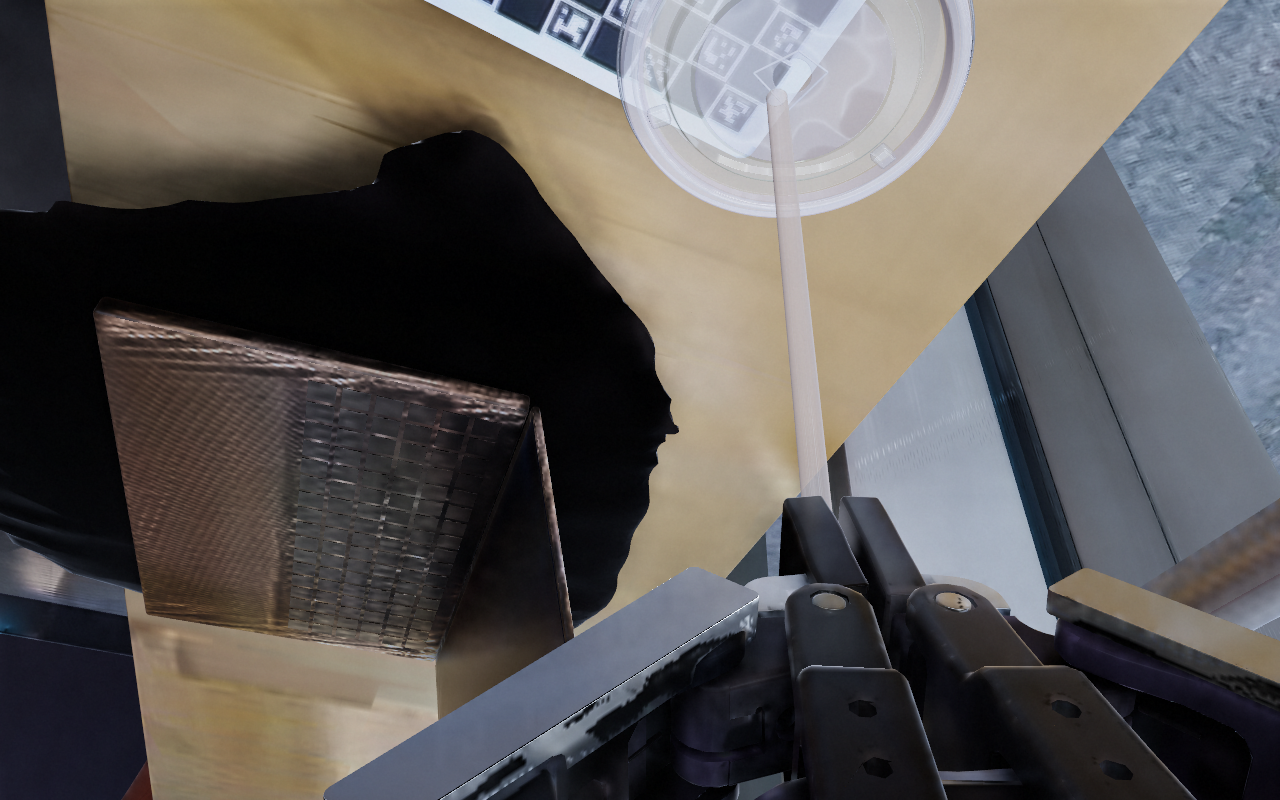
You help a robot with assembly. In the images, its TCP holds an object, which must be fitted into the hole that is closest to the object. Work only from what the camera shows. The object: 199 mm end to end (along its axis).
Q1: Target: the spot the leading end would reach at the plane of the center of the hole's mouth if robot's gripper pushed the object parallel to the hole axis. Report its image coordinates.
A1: (773, 69)
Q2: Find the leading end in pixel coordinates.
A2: (776, 97)
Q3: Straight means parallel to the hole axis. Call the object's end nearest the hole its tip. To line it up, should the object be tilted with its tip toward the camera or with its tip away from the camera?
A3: Tilt it 8° with its tip away from the camera.
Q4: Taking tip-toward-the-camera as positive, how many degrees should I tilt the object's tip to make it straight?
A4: -8 degrees
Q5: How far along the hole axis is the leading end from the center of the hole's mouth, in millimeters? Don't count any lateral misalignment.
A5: 15.1 mm
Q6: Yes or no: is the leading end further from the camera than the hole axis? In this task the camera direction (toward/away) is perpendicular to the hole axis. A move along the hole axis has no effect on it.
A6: No
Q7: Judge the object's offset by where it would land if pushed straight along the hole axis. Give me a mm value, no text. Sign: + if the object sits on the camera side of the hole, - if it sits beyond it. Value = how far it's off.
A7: 4.4
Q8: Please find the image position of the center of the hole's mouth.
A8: (788, 80)
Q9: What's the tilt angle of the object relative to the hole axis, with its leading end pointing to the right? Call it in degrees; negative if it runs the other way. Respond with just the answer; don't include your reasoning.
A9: 1
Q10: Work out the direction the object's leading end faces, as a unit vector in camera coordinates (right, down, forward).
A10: [0.02, -0.84, 0.55]
